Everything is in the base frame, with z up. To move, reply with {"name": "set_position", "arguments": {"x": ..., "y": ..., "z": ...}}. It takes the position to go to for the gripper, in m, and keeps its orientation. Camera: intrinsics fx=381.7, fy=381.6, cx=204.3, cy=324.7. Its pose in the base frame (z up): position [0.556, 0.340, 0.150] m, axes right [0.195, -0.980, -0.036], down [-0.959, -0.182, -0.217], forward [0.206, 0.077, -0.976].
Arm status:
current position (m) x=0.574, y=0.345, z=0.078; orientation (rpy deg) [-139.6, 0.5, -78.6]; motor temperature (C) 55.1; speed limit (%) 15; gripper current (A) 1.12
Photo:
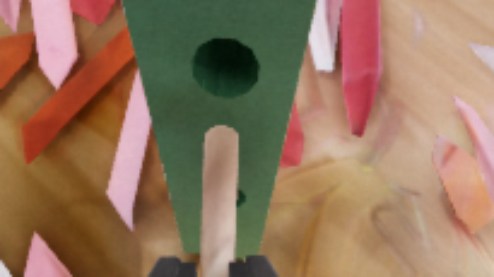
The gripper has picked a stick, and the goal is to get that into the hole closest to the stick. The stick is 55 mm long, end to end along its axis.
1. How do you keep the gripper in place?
{"name": "set_position", "arguments": {"x": 0.574, "y": 0.345, "z": 0.078}}

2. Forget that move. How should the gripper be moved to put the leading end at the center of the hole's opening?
{"name": "set_position", "arguments": {"x": 0.582, "y": 0.346, "z": 0.084}}
